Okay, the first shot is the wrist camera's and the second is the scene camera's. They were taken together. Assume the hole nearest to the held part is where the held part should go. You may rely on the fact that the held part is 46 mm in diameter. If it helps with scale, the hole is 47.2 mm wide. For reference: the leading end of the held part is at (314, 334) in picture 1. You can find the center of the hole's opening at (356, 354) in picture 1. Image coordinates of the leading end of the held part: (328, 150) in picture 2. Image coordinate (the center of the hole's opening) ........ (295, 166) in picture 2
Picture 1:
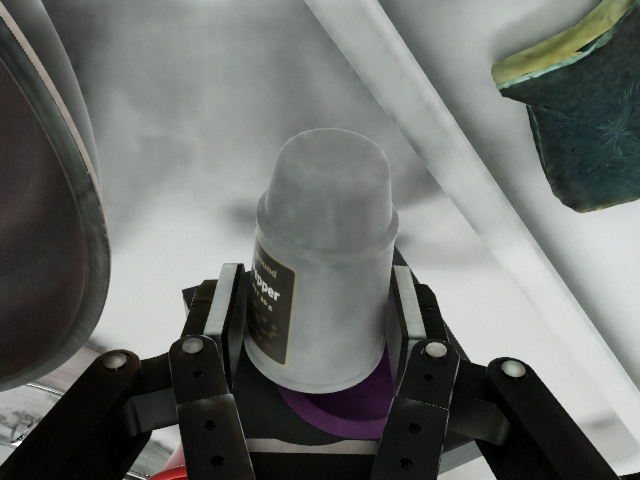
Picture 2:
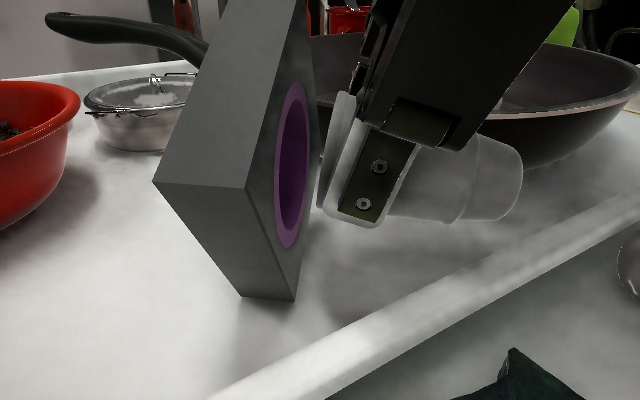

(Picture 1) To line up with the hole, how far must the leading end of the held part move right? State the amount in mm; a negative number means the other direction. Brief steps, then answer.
Leading end at (314, 334), hole at (356, 354)
Gap along the axis ≈ 10.0 mm
Pushed straight in, it lands at (312, 350)
Its miss has a component of 44.4 px left
Scale that way ≈ 2.95 px/mm
Offset = 44.4 / 2.95 = 15.1 mm
Final answer: 15.1
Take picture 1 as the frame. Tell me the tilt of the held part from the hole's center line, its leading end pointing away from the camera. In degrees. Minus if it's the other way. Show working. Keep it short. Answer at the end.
If it were straight, the held part would be seen about 32° from end-on
It's seen about 40° from end-on
Its rear end leans 40 - 32 = 8° farther from the camera, so its leading end points closer to the camera
Final answer: -8
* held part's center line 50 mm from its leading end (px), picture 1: (327, 214)
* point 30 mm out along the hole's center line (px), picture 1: (368, 303)
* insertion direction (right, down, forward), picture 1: [-0.07, 0.66, 0.75]
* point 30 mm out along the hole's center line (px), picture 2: (378, 171)
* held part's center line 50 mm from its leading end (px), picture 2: (455, 175)
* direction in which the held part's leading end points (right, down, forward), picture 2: [-0.98, -0.20, 0.05]
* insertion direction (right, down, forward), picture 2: [-0.99, -0.08, 0.13]
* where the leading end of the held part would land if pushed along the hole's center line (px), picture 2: (303, 148)
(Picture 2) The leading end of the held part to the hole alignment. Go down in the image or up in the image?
down
